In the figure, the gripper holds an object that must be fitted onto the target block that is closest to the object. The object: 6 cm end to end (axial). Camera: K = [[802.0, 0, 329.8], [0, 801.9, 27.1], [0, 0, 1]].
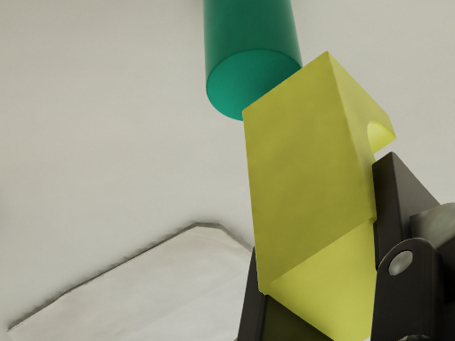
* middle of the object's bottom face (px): (316, 113)
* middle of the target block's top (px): (256, 87)
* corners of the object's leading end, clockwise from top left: (241, 111), (327, 49), (389, 115), (306, 171)
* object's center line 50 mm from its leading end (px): (347, 251)
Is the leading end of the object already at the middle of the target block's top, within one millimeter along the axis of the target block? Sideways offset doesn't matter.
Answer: no
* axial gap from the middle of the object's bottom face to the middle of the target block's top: 0.0164 m
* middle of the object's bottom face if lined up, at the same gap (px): (260, 127)
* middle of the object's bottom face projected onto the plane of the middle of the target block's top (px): (309, 73)
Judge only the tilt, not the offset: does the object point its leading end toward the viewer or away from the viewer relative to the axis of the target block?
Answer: away
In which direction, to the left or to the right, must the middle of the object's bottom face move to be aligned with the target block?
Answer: left
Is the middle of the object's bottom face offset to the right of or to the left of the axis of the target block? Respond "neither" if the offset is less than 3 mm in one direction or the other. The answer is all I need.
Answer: right
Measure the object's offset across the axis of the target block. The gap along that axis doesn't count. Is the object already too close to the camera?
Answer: Yes
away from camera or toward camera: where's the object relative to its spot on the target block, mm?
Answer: toward camera, 2.1 mm
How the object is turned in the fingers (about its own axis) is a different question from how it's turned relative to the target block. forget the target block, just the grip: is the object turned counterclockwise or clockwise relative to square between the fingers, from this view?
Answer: clockwise
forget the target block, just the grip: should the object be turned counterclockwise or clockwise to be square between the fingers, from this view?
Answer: counterclockwise
